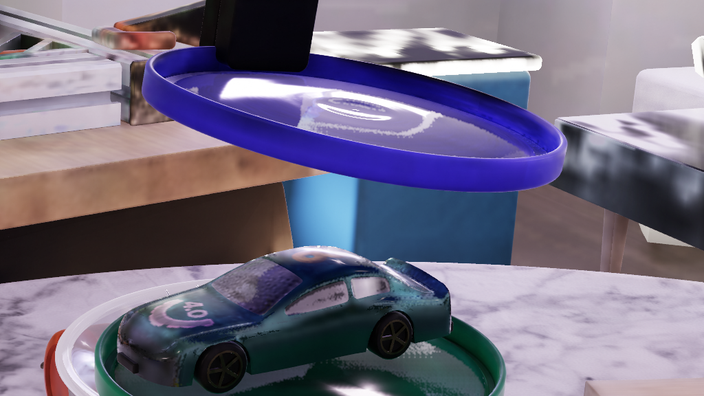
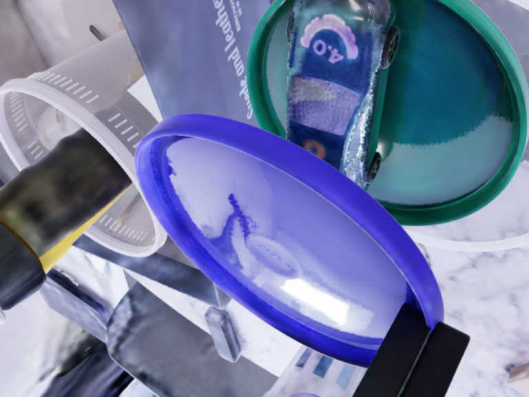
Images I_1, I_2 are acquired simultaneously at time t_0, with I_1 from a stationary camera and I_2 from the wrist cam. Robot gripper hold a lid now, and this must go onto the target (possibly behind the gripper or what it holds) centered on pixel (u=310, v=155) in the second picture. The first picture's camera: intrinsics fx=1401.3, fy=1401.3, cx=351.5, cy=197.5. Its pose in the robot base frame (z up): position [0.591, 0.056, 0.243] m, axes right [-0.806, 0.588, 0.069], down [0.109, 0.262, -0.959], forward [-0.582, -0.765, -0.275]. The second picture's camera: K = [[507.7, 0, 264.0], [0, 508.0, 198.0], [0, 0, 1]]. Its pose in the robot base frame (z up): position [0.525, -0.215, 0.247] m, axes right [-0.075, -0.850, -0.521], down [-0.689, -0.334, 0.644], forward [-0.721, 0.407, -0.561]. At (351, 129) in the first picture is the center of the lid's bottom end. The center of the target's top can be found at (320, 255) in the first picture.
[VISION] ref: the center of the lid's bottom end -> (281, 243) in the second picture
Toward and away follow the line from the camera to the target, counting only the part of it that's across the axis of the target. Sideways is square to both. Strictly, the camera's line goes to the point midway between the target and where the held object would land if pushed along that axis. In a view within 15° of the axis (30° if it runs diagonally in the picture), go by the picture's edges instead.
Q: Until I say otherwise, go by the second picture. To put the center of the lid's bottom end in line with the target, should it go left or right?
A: left

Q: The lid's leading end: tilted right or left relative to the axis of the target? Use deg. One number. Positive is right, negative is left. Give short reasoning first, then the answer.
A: Leading end at (281, 243)
10 mm back along its center line: (260, 272)
If it were straight, that would be at (261, 271)
The difference has a component of 0.3 px left
At about 3.99 px/mm, that's 0.3 / 3.99 = 0.1 mm
Its rear end leans asin(0.1 / 10) = 1° that way, so its leading end points right
So: 1

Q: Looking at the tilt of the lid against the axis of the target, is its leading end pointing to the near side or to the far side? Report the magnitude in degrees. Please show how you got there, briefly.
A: If it were straight, the lid would be seen about 59° from end-on
It's seen about 66° from end-on
Its rear end leans 66 - 59 = 7° to the far side, so its leading end points to the near side
So: near side, 7°

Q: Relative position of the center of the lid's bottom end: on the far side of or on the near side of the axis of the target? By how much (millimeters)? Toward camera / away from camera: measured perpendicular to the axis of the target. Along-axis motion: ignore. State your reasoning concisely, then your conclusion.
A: The second picture: leading end at (281, 243), target at (310, 155)
The first picture: leading end at (351, 129), target at (320, 255)
Let g be the gap along the axis, d the offset away from the second picture's camera, and s the offset to the right in the second picture
s ≈ 8.1 mm
In the second picture it looks 22.6 mm out along the axis: 0.75 g + 0.66 d - 0.02 s = 22.6
In the first picture it looks 4.7 mm across the axis (right is positive): 0.98 d - 0.18 s = 4.7
Solving: g = 24.8 mm, d = 6.3 mm
So: far side, 6.3 mm

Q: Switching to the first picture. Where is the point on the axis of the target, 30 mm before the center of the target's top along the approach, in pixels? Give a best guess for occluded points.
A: (329, 112)

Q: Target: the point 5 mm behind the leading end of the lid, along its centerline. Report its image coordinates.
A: (356, 105)

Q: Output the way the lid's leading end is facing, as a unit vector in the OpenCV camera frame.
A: [-0.19, 0.95, 0.26]

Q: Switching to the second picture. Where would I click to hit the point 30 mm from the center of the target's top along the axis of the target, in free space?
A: (253, 228)

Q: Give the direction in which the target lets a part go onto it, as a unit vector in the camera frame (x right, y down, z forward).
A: [0.52, -0.64, 0.56]

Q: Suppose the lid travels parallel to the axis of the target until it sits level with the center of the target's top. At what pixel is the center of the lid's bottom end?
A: (324, 184)

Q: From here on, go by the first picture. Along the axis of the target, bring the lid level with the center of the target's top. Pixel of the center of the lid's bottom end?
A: (343, 243)
